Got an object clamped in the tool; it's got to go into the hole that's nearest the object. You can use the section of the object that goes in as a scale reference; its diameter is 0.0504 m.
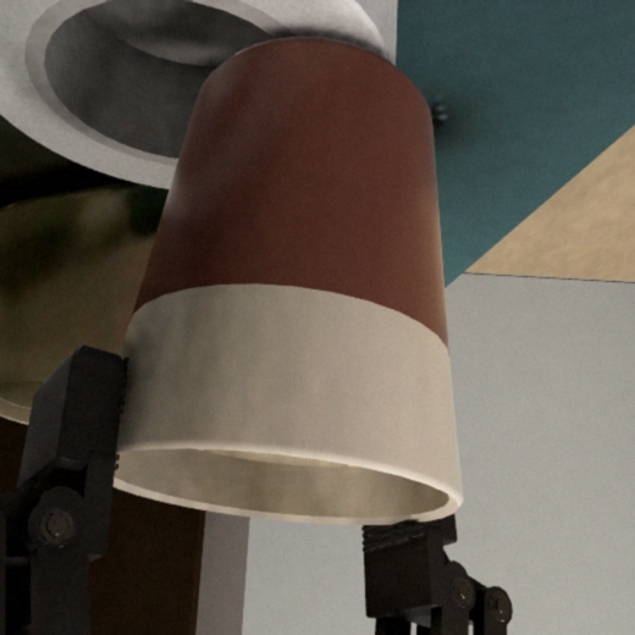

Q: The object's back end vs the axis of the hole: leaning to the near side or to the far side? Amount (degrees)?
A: Near side, 3°

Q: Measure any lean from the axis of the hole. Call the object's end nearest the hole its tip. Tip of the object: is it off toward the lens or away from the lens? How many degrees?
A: Away from the lens, 3°

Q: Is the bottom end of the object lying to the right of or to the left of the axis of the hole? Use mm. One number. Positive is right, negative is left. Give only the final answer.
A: 26.6

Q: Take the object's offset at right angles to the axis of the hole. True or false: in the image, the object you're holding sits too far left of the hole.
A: False

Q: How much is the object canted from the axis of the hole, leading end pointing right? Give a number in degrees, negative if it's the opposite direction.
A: 3

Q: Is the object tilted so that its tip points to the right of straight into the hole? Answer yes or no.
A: yes
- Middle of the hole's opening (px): (180, 92)
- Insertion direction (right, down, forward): [0.06, -0.97, 0.24]
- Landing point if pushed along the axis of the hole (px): (315, 99)
